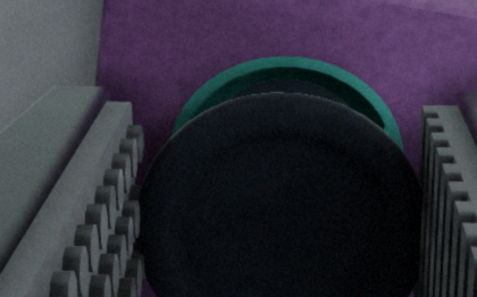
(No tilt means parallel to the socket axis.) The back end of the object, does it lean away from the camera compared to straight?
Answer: No

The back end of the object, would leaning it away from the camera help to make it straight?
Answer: Yes

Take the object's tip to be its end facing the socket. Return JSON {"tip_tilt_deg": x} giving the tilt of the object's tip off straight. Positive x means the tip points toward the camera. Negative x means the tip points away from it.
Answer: {"tip_tilt_deg": -8}

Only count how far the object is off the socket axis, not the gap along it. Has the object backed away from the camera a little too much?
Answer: No
